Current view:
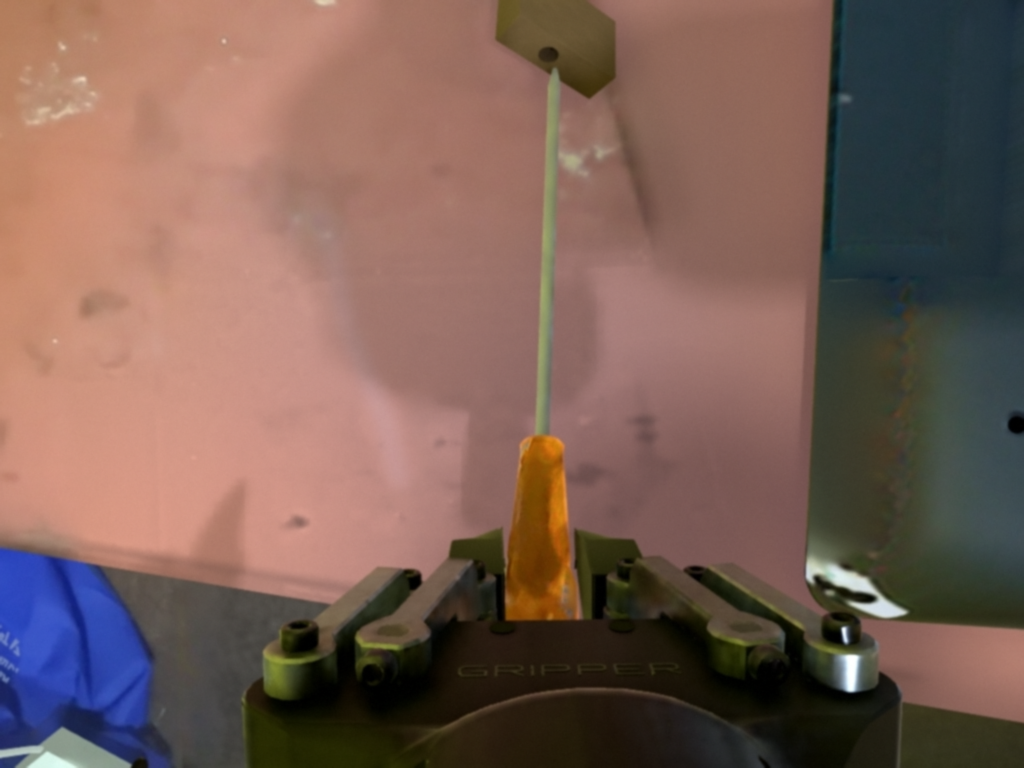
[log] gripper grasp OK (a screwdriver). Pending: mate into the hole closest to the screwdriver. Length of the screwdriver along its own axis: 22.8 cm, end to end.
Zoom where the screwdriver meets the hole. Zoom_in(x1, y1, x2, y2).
zoom_in(470, 20, 600, 150)
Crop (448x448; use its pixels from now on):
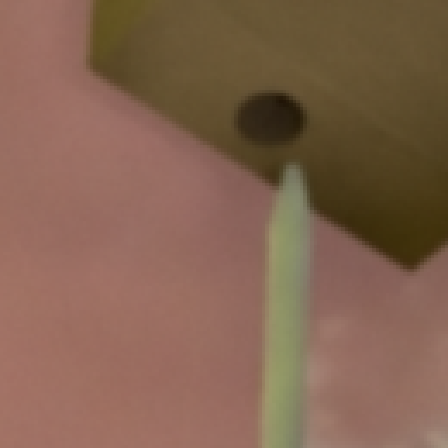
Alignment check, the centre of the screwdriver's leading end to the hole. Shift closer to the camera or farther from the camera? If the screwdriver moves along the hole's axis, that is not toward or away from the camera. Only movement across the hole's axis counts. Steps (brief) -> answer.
Leading end at (292, 169), hole at (270, 119)
Gap along the axis ≈ 8.4 mm
Pushed straight in, it lands at (295, 108)
Its miss has a component of 12.1 px closer to the camera
Scale that way ≈ 7.45 px/mm
Offset = 12.1 / 7.45 = 1.6 mm
So: Farther
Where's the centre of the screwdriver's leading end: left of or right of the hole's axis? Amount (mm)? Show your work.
Leading end at (292, 169), hole at (270, 119)
Gap along the axis ≈ 8.4 mm
Pushed straight in, it lands at (295, 108)
Its miss has a component of 24.0 px right
Scale that way ≈ 9.61 px/mm
Offset = 24.0 / 9.61 = 2.5 mm
So: 2.5 mm right
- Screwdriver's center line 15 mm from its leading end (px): (288, 286)
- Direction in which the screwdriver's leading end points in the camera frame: [0.05, -0.93, 0.38]
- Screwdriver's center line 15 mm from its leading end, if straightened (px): (288, 283)
